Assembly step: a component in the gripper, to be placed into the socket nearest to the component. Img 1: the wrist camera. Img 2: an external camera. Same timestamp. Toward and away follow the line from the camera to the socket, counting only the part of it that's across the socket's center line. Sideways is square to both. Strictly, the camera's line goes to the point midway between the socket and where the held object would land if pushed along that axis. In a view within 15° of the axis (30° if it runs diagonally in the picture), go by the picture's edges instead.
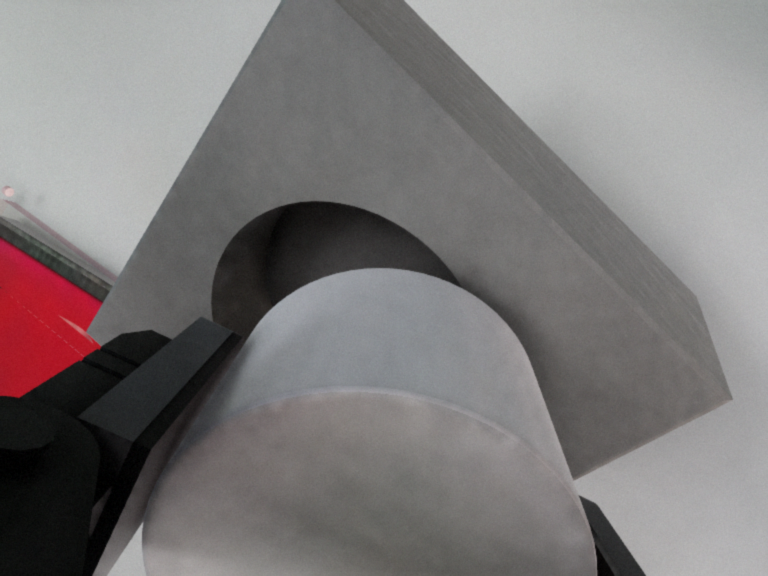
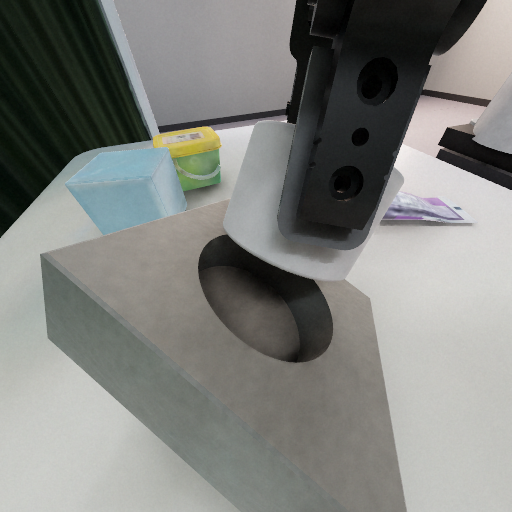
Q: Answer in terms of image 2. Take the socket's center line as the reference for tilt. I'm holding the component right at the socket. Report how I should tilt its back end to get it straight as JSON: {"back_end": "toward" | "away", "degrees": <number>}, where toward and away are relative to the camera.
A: {"back_end": "toward", "degrees": 9}
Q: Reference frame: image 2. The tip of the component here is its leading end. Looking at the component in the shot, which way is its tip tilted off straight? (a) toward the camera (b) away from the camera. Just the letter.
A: a
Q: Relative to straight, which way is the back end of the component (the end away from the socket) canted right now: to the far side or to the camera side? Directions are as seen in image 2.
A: Far side
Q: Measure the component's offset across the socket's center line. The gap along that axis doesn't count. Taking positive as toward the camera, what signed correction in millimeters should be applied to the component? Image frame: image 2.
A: +13 mm
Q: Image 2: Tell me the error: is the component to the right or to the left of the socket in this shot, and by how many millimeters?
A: To the left, 6 millimeters
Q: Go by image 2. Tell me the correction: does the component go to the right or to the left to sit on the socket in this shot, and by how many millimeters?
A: To the right, 6 millimeters
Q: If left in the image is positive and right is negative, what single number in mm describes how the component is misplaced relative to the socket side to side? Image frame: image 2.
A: +6 mm
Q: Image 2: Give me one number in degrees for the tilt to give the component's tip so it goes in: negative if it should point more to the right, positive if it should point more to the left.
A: +13°
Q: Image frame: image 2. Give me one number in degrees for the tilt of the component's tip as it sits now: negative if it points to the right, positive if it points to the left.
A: -13°
